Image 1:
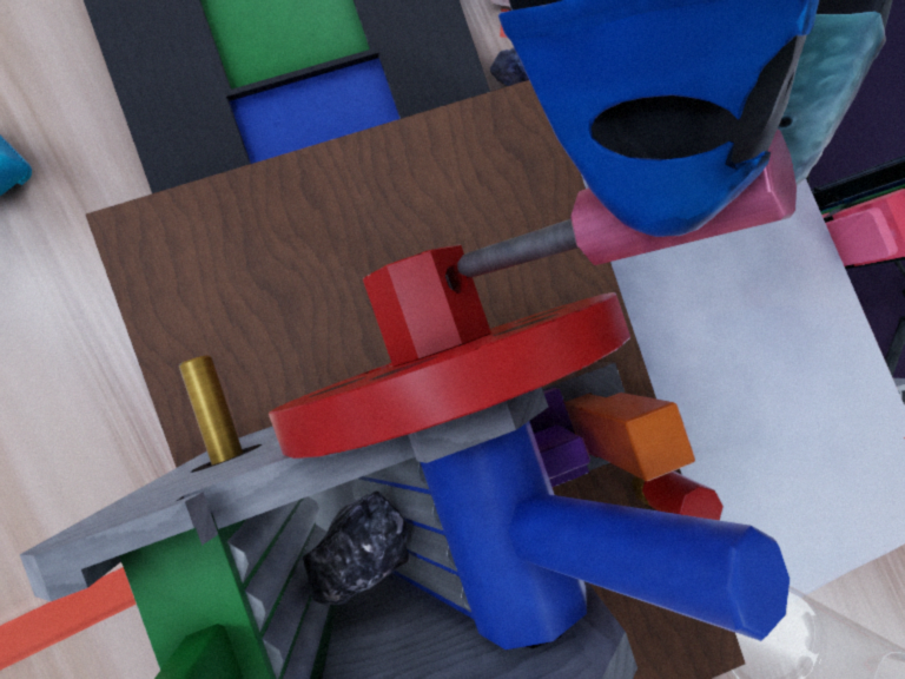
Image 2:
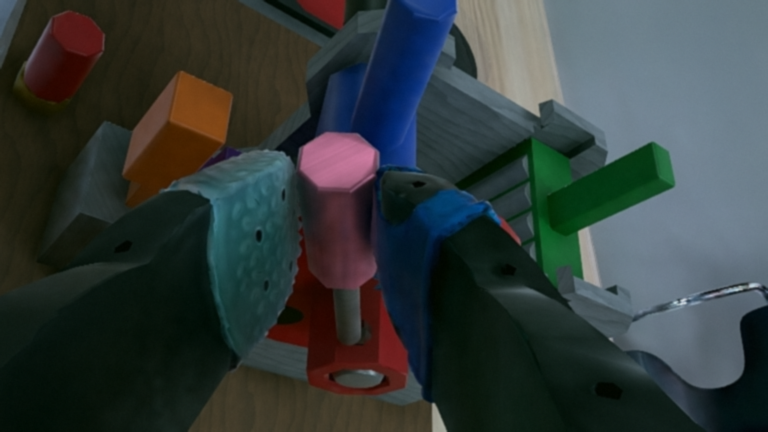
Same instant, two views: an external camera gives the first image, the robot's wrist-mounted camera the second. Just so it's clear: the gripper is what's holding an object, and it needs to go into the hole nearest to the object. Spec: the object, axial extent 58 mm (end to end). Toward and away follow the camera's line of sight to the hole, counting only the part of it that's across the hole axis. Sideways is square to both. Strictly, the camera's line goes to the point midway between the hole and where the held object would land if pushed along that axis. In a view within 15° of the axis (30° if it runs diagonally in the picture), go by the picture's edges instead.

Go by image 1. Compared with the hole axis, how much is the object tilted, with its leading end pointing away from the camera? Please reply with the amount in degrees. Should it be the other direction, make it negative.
0

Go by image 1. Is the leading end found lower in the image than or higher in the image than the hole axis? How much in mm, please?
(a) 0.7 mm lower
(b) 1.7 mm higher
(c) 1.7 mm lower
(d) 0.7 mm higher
b

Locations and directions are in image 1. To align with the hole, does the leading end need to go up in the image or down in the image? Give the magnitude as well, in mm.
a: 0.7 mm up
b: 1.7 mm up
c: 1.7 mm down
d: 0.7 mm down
c

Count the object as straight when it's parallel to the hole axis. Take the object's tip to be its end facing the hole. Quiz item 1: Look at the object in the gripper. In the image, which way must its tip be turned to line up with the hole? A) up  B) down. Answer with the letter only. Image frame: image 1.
B

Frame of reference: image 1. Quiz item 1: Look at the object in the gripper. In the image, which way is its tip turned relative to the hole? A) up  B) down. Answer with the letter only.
A

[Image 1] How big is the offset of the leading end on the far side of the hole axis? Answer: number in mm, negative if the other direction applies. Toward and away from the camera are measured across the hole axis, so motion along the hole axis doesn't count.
1.9

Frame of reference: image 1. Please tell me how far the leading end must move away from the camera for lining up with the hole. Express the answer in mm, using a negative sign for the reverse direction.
-1.9
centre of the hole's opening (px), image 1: (456, 279)
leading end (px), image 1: (462, 267)
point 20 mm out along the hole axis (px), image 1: (530, 246)
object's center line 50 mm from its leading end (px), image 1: (717, 190)
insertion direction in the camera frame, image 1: [-0.64, 0.20, 0.74]
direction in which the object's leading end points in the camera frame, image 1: [-0.69, 0.11, 0.72]
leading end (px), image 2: (349, 338)
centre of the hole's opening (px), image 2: (357, 332)
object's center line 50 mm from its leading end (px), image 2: (339, 192)
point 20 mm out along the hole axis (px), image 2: (357, 292)
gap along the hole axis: 0.9 mm
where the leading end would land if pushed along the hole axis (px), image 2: (349, 340)
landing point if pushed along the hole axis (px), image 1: (459, 268)

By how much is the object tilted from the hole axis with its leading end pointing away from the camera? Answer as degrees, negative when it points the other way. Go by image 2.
-6
